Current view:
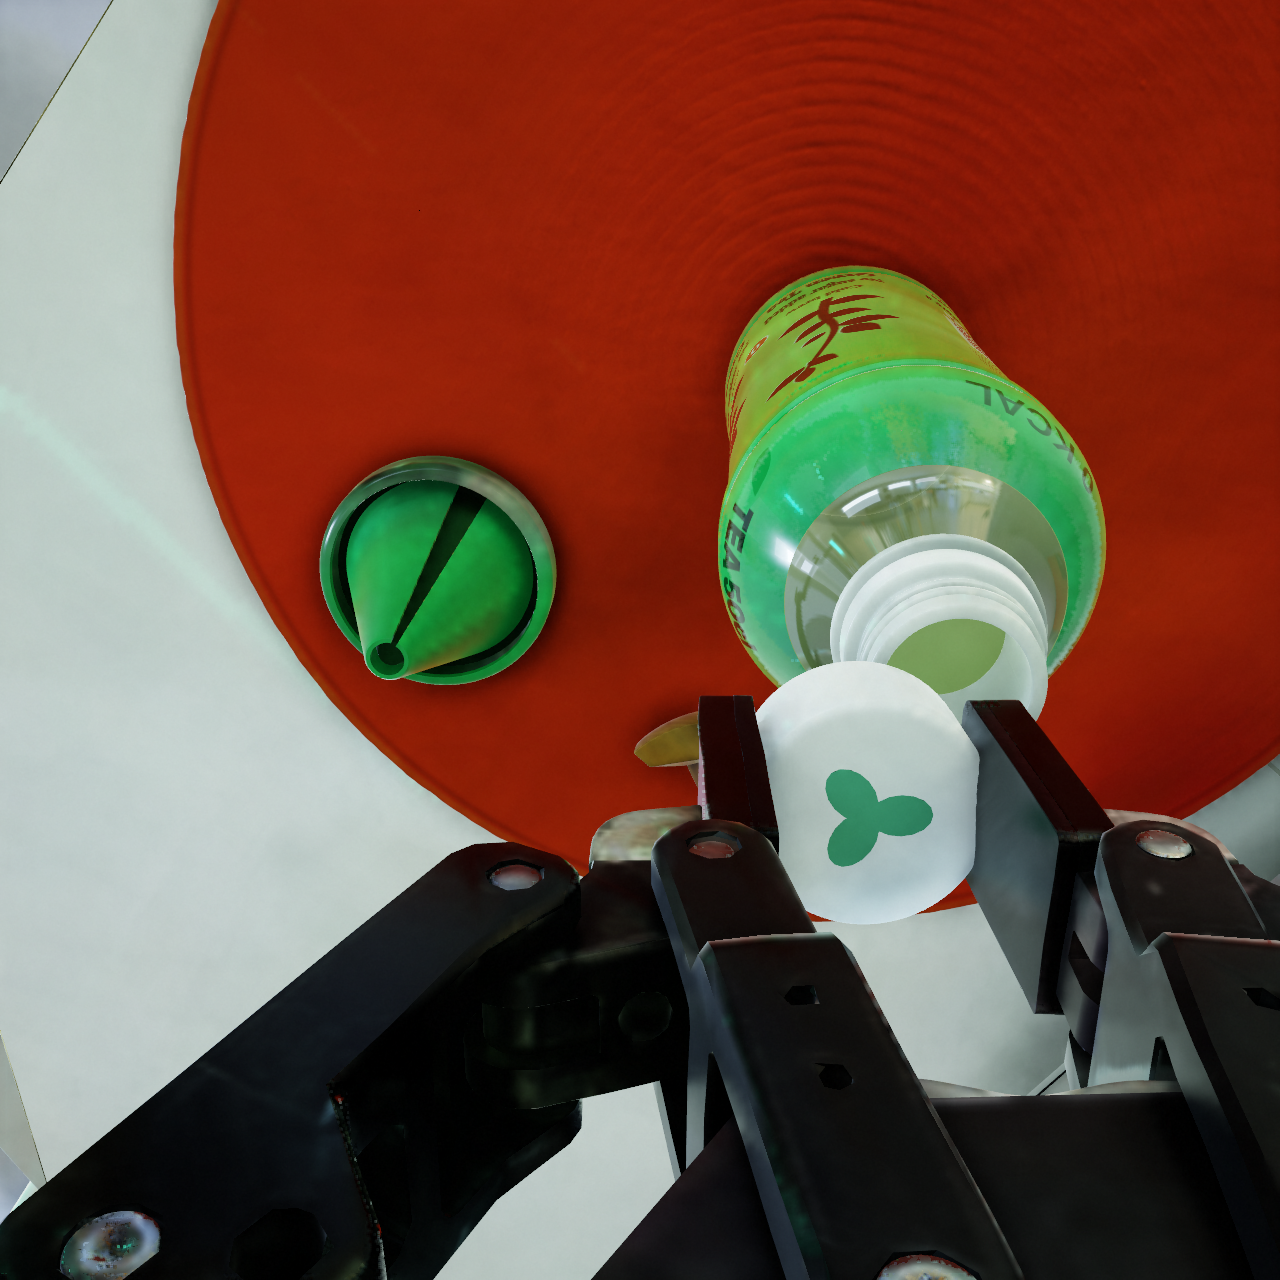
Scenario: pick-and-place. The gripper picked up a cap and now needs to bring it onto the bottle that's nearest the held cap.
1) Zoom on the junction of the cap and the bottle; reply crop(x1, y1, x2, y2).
crop(510, 530, 1080, 1100)
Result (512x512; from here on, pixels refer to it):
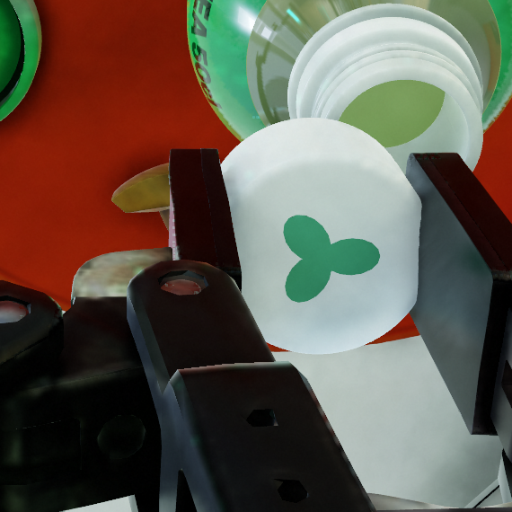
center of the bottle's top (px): [401, 142]
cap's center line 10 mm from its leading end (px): [316, 239]
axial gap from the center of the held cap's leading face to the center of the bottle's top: 13.4 mm
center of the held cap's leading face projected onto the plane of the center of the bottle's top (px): [298, 173]
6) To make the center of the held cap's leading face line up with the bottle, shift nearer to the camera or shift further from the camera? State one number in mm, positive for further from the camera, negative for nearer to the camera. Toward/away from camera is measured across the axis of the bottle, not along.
-1.0
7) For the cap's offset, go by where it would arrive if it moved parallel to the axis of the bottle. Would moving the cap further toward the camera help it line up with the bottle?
Yes
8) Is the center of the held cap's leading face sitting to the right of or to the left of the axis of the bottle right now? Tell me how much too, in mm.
16.5 mm left
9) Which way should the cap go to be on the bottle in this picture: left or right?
right
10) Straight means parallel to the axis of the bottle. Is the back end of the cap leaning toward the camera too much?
Yes
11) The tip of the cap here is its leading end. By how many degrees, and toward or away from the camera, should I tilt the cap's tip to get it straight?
5.5 degrees, toward the camera.
